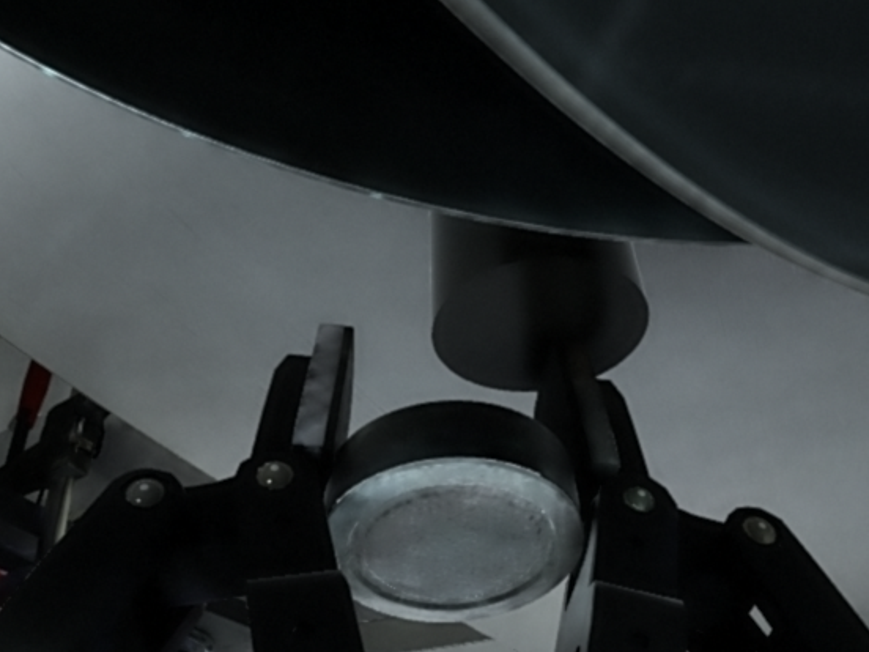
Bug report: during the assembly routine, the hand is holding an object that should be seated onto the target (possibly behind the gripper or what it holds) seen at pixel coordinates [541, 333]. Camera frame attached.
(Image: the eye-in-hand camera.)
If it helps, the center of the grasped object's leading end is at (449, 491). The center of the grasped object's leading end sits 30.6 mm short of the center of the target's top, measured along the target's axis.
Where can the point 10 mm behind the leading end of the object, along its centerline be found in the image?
(452, 539)
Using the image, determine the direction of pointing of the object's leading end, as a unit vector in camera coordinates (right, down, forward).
[-0.04, -0.65, 0.76]
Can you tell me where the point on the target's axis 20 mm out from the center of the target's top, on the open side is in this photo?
(554, 425)
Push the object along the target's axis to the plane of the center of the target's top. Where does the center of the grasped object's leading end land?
(443, 343)
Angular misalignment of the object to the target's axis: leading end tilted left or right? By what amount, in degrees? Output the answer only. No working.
1 degree left
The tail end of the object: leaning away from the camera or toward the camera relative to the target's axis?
Toward
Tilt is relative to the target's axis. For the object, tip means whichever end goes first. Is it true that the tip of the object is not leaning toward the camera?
Yes
